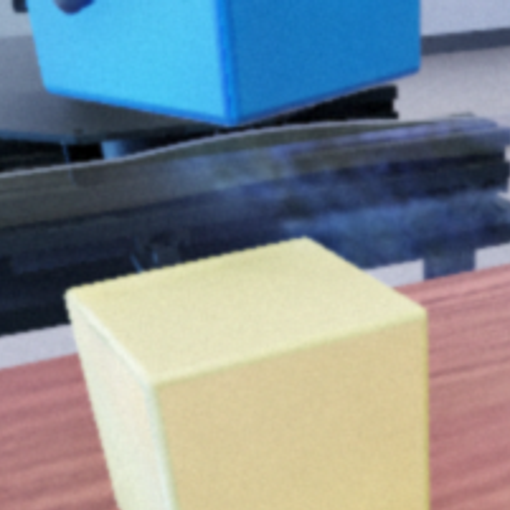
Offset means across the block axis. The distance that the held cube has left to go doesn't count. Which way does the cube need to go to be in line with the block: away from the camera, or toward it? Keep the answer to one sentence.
It needs to go toward the camera.
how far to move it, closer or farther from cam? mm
closer, 14 mm
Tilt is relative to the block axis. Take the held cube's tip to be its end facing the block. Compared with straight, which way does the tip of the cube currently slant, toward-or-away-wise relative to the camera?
Away from the camera
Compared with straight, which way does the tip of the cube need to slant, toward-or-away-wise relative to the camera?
Toward the camera
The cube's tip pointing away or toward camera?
away
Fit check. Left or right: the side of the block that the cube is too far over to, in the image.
Right
